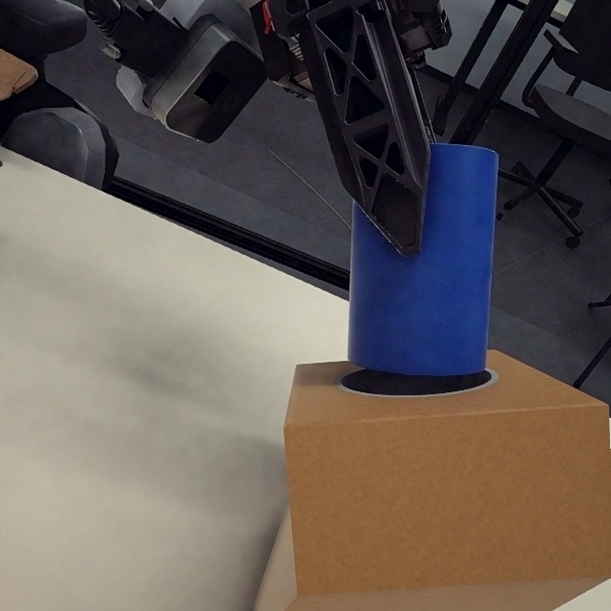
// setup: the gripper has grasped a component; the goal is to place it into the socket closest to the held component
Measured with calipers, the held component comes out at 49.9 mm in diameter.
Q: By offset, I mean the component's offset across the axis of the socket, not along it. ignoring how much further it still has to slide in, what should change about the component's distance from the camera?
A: make it closer
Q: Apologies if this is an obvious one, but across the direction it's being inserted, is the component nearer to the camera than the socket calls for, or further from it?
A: further
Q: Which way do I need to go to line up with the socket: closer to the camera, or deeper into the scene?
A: Closer to the camera.
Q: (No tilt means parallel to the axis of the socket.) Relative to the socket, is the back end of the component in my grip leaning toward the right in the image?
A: Yes
